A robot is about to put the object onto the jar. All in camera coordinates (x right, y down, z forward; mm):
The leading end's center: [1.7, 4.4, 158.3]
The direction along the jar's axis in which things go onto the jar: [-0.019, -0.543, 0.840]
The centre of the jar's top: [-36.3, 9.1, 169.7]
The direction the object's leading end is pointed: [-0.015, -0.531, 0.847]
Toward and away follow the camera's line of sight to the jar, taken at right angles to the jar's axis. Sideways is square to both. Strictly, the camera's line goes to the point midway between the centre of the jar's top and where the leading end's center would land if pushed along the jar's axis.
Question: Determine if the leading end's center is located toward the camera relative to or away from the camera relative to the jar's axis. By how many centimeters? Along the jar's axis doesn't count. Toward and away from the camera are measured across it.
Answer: Toward, 1.58 cm
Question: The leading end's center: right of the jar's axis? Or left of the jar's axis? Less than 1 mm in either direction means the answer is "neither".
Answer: Right
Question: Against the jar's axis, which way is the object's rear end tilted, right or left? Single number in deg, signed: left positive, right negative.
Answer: +0.3
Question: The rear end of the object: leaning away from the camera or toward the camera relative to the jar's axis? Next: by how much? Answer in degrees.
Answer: Toward, 0.8°
